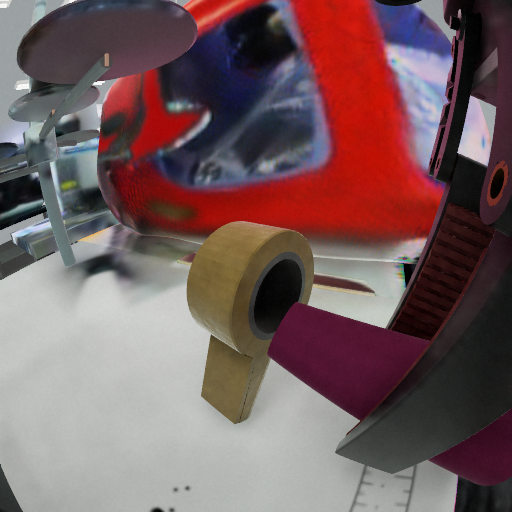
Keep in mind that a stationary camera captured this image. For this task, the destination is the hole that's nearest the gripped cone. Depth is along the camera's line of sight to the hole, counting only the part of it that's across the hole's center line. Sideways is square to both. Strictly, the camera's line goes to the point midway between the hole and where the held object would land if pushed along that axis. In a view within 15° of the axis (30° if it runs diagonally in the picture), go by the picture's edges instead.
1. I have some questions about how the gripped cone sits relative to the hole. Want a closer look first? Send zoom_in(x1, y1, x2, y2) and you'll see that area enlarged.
zoom_in(160, 160, 470, 470)
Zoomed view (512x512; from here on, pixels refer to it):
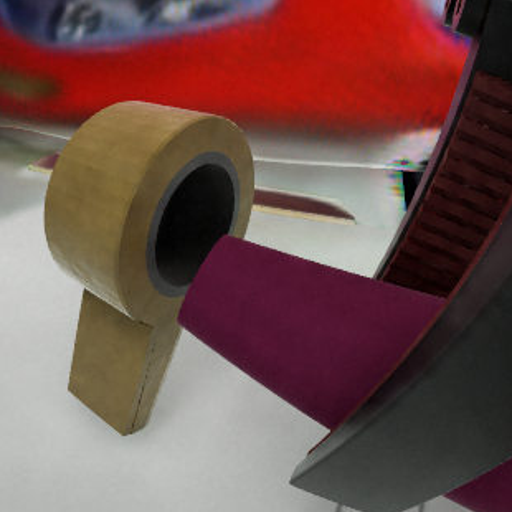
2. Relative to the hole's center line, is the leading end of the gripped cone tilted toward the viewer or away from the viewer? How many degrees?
18.4° toward
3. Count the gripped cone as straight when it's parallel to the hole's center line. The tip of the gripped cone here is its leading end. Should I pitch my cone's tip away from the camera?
Yes.
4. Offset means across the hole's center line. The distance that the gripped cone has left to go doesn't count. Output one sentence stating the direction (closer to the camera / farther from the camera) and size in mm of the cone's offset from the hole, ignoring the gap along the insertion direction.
The cone is 5.5 mm closer to the camera.
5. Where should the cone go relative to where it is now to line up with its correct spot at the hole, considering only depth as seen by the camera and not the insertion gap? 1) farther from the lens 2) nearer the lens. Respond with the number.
1
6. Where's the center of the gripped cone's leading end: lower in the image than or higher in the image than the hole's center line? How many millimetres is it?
10.4 mm lower
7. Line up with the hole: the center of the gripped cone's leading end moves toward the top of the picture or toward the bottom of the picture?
up
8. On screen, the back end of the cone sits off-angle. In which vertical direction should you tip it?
Up
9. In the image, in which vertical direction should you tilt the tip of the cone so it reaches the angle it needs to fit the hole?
Down
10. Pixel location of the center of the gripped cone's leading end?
[203, 279]
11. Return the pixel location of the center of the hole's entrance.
[199, 226]
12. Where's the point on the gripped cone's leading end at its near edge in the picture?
[192, 280]
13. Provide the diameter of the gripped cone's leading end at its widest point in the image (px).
103
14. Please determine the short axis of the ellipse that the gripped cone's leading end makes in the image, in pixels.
17
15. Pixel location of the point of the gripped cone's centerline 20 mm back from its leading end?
[288, 322]
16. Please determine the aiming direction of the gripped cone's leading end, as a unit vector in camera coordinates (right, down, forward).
[-0.84, -0.38, 0.37]
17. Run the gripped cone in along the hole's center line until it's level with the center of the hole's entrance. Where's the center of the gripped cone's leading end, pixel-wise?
[169, 263]
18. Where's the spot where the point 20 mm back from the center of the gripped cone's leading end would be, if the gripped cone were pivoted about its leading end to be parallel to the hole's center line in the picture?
[287, 316]
